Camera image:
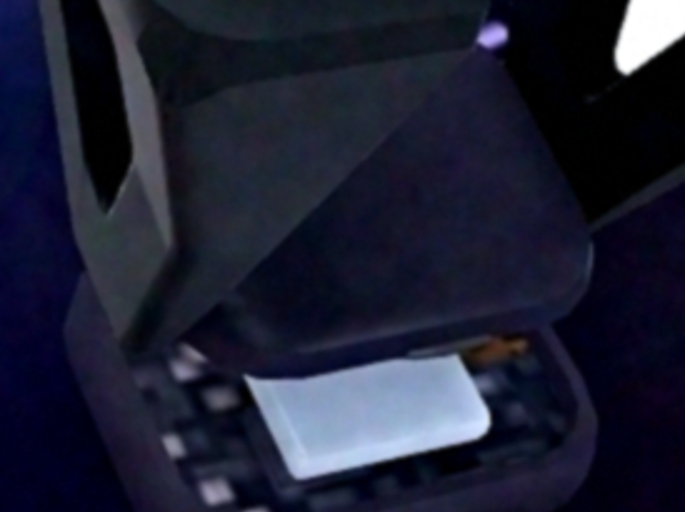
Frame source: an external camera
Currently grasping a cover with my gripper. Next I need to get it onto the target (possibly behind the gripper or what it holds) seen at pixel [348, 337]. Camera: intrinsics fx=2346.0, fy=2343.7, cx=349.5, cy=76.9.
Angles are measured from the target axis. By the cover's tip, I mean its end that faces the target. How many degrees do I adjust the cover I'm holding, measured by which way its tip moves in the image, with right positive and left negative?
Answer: 4°

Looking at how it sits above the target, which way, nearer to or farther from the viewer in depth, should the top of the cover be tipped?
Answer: Away from the viewer

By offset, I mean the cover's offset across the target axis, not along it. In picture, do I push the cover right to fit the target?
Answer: Yes

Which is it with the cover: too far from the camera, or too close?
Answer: Too far from the camera, 7.6 mm.
